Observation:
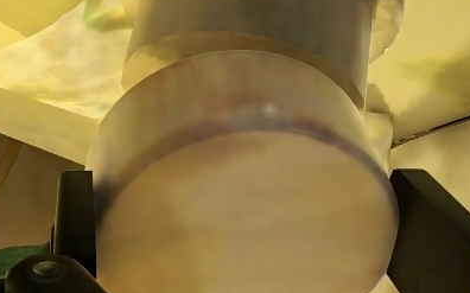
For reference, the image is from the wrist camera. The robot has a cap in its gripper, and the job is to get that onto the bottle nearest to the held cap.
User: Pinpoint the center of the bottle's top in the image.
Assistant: (238, 101)

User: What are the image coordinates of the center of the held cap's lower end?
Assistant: (224, 170)

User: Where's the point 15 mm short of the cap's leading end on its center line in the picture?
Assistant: (235, 214)

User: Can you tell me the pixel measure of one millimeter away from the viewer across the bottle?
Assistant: 2.1

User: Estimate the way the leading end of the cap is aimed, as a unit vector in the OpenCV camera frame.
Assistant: [-0.02, -0.55, 0.84]

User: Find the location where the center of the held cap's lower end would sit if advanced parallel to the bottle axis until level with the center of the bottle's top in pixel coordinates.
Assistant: (237, 102)

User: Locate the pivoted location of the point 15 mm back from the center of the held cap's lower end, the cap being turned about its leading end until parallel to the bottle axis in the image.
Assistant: (213, 233)

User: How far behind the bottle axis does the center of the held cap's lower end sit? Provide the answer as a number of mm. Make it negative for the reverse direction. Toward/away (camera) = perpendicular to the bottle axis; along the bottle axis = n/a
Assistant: 0

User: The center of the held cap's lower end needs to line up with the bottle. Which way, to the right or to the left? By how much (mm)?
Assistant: 0 mm

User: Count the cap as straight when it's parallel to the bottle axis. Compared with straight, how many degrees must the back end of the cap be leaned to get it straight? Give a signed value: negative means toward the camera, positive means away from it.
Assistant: +29°

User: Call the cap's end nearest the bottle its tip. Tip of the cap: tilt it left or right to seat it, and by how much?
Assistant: Right by 14°

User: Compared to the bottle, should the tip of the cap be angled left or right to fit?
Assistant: Right.
